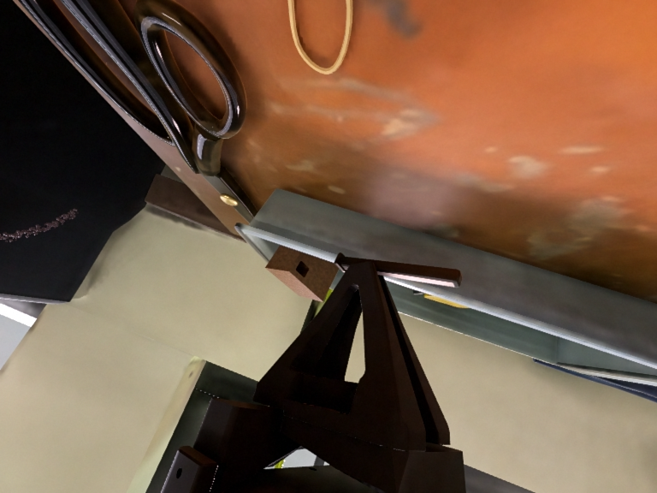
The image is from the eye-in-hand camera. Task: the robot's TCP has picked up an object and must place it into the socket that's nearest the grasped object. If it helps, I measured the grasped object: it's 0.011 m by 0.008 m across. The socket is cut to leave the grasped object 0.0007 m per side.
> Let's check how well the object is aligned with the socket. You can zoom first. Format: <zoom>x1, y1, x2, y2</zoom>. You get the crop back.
<zoom>190, 140, 410, 360</zoom>
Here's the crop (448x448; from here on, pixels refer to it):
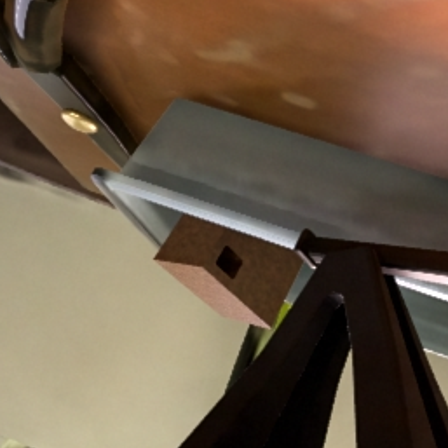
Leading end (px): (306, 248)
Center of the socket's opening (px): (229, 262)
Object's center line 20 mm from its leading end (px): (360, 255)
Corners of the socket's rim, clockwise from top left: (226, 244), (243, 261), (233, 280), (214, 263)
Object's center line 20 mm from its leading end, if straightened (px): (361, 253)
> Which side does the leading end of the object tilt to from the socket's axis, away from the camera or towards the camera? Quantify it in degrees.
2° away
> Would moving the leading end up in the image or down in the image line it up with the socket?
Down
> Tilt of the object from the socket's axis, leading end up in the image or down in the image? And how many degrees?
2° up
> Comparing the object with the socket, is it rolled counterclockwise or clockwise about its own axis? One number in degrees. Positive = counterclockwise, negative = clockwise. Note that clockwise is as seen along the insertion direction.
+1
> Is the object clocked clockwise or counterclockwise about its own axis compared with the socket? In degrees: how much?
1° counterclockwise
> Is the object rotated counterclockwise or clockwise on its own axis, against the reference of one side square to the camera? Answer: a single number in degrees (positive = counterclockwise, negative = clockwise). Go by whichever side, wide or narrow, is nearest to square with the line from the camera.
-29
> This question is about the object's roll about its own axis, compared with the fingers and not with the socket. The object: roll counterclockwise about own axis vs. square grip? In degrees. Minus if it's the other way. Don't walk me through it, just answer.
-6
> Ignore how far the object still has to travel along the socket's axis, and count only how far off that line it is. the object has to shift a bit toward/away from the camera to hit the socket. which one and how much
away, 19 mm
